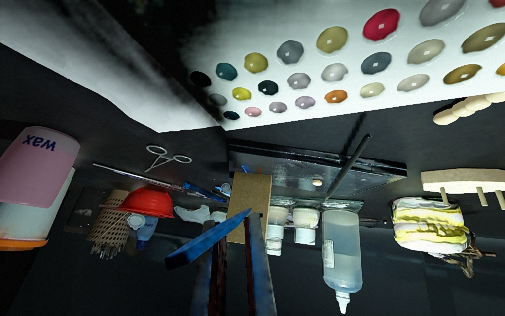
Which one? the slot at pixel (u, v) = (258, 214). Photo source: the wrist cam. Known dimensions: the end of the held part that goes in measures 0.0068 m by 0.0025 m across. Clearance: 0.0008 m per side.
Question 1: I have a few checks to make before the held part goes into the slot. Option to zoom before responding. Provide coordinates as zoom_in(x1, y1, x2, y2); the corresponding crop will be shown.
zoom_in(190, 160, 290, 260)
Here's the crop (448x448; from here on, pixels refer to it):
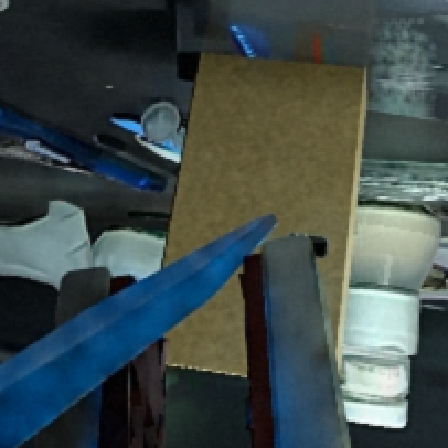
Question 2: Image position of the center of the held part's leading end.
[262, 223]
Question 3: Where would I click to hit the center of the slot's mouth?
[306, 245]
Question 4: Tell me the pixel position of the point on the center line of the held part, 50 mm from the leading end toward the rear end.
[226, 248]
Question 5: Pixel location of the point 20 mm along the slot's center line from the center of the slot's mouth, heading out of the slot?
[298, 232]
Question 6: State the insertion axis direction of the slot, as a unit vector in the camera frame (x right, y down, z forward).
[0.11, 0.40, 0.91]
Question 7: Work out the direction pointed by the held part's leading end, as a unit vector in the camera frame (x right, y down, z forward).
[0.08, 0.20, 0.98]
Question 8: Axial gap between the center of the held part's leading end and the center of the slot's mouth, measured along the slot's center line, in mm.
Hard to tell when looking along the axis: roughly 0 to 17 mm. A look from the side would settle it.
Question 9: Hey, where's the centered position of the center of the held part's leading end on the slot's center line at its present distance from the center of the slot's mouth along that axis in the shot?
[301, 237]
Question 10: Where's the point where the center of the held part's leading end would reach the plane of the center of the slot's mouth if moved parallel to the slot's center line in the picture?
[270, 231]
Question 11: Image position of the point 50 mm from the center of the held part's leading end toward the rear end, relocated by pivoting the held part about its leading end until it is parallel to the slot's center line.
[219, 172]
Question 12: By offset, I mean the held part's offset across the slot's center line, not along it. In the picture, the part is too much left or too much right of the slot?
Too much left
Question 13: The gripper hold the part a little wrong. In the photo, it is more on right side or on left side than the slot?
Left side
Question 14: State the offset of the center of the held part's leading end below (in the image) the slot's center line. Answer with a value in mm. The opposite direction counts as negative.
-2.9
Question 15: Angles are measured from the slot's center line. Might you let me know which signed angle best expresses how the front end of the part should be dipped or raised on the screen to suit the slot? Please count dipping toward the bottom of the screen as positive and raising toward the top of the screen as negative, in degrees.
+12°
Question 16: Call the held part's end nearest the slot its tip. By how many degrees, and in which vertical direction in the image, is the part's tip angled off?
12° up
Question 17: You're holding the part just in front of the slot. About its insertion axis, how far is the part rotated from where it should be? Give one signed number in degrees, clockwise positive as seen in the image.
-27°
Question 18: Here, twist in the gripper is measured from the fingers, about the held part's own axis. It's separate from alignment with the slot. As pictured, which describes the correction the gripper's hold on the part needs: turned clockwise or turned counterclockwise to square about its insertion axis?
It needs to be turned clockwise.
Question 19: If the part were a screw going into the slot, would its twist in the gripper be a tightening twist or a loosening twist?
It would be a loosening twist of 12 degrees.
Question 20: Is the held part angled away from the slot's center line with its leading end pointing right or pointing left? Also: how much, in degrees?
Left, 1 degree
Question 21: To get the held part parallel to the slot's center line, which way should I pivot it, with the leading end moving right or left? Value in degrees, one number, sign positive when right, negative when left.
1
